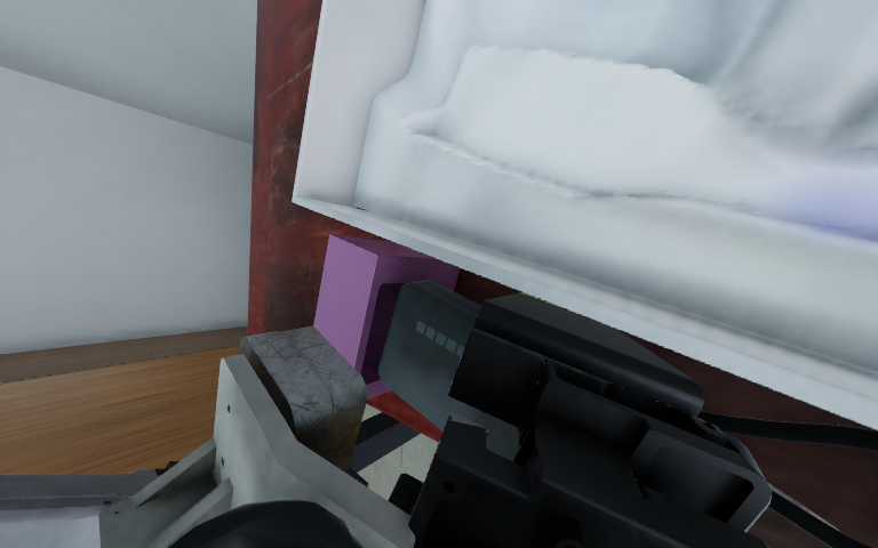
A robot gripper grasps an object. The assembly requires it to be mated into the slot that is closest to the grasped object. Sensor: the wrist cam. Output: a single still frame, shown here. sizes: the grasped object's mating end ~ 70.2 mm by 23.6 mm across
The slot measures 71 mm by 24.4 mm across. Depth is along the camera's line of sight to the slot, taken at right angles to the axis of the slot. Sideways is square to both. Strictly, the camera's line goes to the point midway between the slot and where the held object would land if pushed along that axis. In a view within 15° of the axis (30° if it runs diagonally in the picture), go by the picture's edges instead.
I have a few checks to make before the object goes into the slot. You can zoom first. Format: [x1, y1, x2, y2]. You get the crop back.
[250, 180, 500, 430]
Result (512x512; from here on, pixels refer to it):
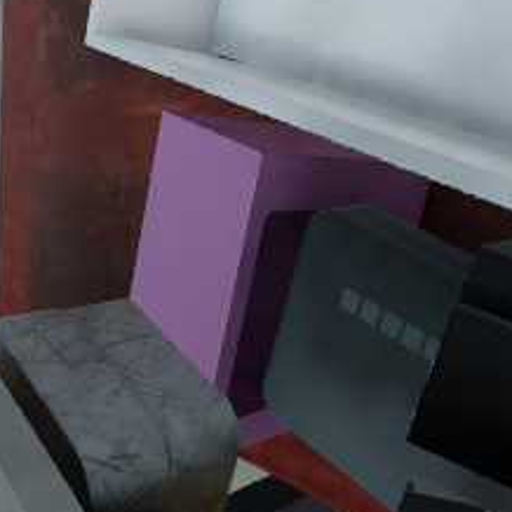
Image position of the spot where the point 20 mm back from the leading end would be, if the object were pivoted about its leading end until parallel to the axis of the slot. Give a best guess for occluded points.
(350, 326)
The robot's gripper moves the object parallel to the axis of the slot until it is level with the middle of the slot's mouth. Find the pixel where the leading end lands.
(291, 289)
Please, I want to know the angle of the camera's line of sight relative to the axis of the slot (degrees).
49
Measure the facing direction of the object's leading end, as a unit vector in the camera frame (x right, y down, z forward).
[-0.79, -0.39, 0.48]
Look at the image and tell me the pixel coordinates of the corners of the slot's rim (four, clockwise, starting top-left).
(266, 211), (325, 209), (280, 403), (220, 424)
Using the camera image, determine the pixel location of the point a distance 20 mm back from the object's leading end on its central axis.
(353, 330)
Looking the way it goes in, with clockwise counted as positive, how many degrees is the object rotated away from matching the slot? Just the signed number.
-3
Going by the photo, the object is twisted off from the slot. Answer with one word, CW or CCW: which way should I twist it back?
CW
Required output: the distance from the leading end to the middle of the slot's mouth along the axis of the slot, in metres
0.0072
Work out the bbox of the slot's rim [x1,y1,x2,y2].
[220, 209, 325, 424]
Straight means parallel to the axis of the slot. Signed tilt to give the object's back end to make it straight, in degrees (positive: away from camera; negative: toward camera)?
-9°
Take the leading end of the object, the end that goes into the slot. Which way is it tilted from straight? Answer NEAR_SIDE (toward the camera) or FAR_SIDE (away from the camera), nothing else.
NEAR_SIDE
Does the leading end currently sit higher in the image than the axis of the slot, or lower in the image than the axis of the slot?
higher
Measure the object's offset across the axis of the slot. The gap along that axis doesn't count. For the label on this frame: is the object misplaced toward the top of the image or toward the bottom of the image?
Top
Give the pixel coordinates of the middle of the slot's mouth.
(273, 315)
